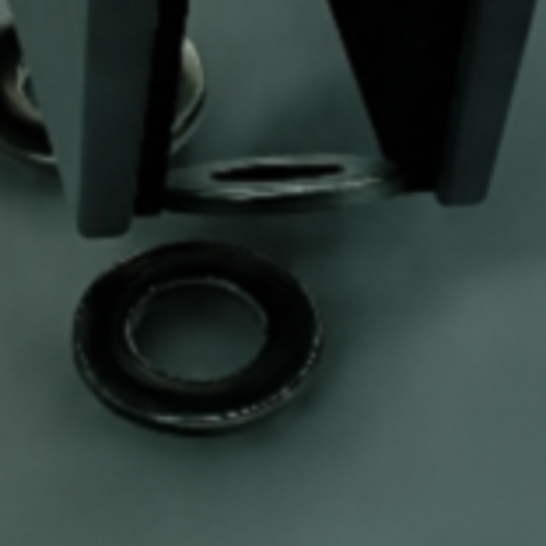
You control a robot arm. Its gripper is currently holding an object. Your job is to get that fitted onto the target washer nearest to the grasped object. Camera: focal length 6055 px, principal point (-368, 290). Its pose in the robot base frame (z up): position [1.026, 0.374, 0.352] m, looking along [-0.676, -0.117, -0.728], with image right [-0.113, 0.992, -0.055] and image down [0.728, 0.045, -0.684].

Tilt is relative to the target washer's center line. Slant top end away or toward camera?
toward
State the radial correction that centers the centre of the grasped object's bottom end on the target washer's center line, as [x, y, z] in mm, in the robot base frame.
[5.7, -5.8, 0.0]
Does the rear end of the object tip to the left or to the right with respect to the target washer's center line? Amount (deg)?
5° left
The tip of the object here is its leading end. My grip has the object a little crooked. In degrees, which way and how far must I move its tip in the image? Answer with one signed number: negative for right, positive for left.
5°
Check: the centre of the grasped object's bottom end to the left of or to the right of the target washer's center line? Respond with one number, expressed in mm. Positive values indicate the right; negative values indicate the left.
+6.0
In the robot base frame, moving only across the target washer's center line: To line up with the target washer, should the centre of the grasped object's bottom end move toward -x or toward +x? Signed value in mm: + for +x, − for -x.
+5.7
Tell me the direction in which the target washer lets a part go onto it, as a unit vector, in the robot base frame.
[0.00, 0.00, -1.00]
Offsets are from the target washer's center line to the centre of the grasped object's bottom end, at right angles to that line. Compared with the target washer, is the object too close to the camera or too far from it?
Too far
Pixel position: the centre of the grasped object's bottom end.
(278, 197)
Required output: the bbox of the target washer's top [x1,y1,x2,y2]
[71, 237, 323, 422]
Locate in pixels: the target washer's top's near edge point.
(194, 422)
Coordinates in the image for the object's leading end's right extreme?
(405, 190)
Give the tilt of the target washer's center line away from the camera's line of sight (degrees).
43
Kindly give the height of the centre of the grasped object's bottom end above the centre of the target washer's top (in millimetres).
9.2
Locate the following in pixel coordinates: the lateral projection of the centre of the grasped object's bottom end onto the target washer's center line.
(199, 247)
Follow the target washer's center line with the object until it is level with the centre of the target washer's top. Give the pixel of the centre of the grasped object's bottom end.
(275, 278)
